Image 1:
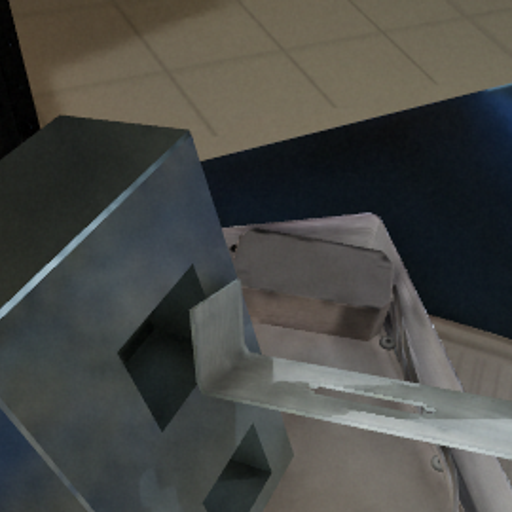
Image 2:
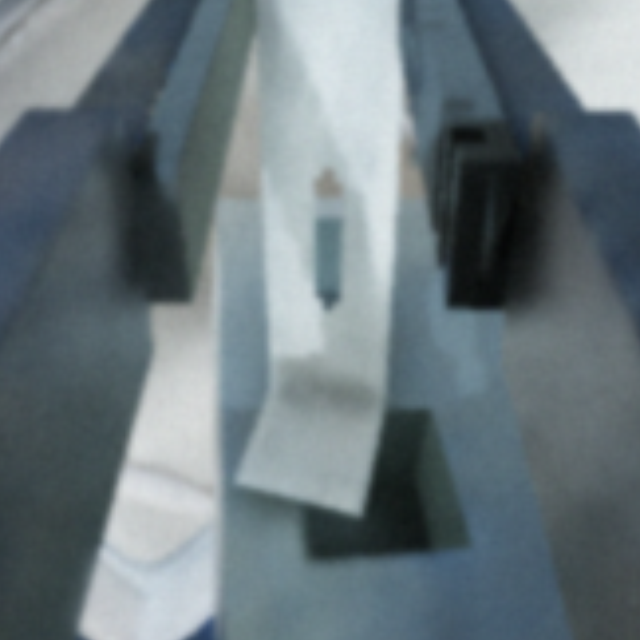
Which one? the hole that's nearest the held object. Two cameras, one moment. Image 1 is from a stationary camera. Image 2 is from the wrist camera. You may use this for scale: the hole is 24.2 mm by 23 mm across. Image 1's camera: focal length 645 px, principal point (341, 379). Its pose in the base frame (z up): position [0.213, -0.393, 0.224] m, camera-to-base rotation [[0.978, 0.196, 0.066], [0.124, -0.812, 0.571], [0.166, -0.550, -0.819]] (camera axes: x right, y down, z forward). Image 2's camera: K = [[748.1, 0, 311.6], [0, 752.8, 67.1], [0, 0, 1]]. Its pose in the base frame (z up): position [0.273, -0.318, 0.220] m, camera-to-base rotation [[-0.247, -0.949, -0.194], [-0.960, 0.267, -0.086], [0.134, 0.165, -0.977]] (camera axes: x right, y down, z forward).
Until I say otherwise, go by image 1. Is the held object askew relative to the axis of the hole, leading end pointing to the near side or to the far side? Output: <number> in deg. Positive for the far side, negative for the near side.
-4
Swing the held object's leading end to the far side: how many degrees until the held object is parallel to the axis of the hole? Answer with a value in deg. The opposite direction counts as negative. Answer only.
4
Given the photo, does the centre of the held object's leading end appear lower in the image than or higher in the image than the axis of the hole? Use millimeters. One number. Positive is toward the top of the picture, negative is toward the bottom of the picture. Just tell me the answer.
4.9
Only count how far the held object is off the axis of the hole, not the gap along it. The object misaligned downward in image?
No
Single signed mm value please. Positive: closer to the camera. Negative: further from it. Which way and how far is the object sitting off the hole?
-8.7
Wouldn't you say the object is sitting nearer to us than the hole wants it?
No
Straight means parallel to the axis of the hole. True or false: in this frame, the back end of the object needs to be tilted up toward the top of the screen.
False
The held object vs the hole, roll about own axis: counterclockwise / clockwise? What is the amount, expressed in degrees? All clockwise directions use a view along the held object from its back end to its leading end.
clockwise, 22°
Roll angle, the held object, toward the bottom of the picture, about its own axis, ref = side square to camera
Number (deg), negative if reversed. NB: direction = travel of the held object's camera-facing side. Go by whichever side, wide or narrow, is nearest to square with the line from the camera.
28
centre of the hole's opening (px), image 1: (177, 349)
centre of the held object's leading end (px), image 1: (218, 334)
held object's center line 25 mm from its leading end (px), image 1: (332, 354)
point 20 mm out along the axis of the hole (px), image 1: (267, 372)
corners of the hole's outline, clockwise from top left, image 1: (192, 263), (224, 346), (162, 432), (117, 352)
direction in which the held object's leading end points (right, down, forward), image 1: [-0.94, -0.18, 0.29]
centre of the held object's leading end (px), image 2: (313, 445)
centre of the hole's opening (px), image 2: (374, 476)
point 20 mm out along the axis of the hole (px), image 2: (391, 385)
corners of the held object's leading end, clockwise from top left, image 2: (272, 385), (384, 411), (361, 516), (235, 482)
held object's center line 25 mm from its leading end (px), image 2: (312, 325)
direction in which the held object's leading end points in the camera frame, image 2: [0.01, 0.89, 0.45]
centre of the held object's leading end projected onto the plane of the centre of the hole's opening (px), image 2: (311, 456)
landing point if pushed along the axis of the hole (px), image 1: (207, 331)
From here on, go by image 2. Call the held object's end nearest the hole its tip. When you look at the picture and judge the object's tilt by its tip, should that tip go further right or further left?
The tip should go further left.
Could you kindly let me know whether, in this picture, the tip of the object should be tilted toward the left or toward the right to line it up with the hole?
The tip should be tilted toward the left.
